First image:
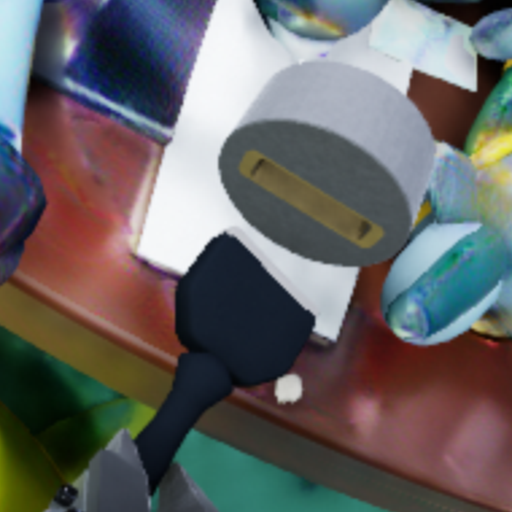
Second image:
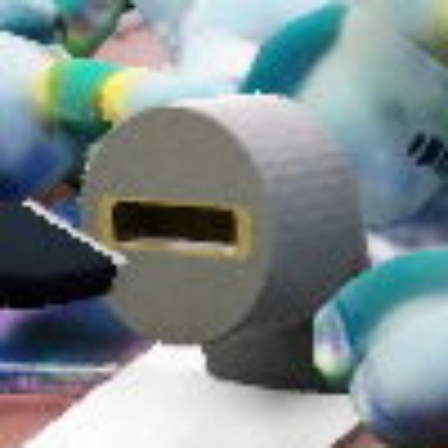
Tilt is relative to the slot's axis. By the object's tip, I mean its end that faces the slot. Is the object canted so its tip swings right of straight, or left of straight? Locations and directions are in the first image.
Right
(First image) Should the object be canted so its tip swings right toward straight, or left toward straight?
Left
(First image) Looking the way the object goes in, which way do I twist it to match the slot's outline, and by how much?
Counterclockwise, 20.6°
